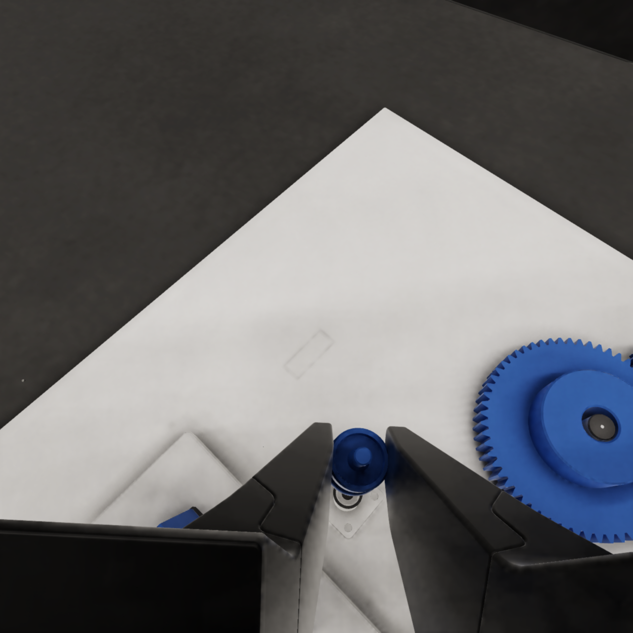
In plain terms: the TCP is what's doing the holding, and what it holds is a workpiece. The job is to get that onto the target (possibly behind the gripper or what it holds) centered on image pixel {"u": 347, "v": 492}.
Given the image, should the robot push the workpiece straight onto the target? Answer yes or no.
No. Swing the workpiece's back end 3° to the left and 4° toward the top of the picture, pivoting on its leading end. Move the workpiece 0.1 cm to the left and 0.4 cm toward the bottom of the picture. Then push it straight on.

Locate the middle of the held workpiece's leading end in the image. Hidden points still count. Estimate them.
(353, 464)

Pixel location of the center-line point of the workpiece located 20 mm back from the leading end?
(361, 456)

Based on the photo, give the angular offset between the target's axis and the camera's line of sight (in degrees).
5°

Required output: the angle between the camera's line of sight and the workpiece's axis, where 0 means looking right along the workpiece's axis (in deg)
7°

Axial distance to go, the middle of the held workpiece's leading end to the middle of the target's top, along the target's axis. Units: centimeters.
Unclear from nearly end-on: roughly 2 to 3.6 cm. A look from the side would settle it.

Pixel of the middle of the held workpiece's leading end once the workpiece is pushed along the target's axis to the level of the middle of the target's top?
(349, 476)

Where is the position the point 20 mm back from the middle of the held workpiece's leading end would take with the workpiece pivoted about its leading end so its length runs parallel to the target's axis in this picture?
(357, 450)
